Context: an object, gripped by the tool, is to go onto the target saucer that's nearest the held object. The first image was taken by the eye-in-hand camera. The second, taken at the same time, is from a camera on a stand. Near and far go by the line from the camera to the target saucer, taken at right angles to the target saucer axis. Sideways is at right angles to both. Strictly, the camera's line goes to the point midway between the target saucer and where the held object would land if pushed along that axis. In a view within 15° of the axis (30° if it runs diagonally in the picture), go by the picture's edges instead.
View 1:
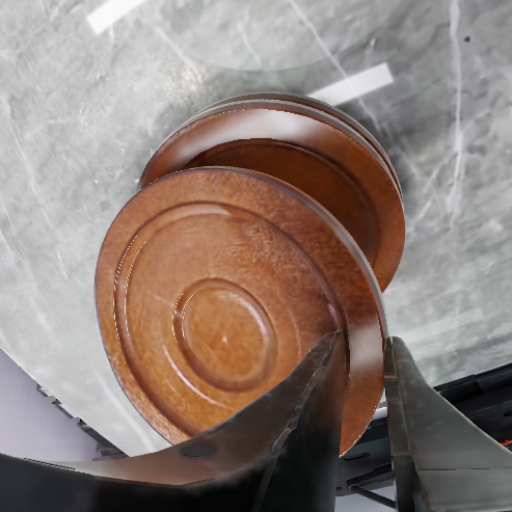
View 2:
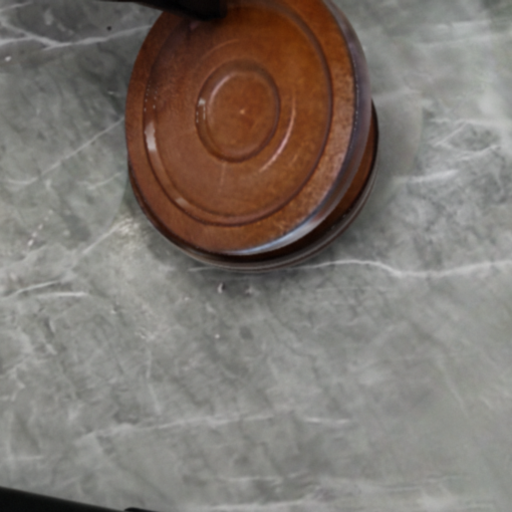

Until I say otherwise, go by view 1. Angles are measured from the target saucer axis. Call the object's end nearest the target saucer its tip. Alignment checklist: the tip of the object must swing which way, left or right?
left
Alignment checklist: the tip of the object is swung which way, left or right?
right
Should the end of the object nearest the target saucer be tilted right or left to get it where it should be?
left
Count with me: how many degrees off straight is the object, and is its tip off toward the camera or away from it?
19 degrees, away from the camera.
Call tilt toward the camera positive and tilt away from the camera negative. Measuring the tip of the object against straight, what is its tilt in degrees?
-19°
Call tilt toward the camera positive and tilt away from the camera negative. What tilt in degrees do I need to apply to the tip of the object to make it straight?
+19°
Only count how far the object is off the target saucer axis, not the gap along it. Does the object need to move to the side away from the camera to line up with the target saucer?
No
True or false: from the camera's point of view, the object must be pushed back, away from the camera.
False
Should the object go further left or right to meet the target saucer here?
right
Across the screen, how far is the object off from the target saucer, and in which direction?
4.8 mm to the left
